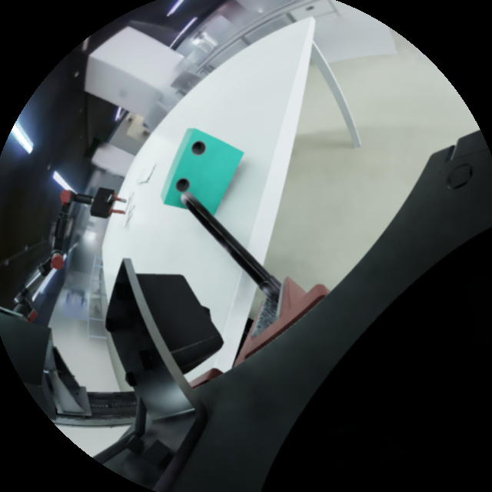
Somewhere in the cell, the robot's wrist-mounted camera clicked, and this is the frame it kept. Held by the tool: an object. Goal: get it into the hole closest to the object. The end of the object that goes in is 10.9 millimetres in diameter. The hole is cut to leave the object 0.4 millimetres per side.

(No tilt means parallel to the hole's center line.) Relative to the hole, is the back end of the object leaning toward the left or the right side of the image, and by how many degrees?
Toward the right side, 13.5 degrees
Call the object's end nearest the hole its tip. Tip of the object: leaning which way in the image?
Left
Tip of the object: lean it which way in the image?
Right
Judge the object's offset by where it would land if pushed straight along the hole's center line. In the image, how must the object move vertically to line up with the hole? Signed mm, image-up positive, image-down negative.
+6.3 mm
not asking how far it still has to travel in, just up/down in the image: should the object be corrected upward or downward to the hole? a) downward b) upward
b
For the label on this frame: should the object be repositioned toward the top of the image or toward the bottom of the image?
Top
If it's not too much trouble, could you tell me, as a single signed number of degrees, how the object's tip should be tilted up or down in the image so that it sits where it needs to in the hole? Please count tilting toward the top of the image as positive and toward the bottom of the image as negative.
-19.5°
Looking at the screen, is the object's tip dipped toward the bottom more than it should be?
No
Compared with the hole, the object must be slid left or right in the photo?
Right
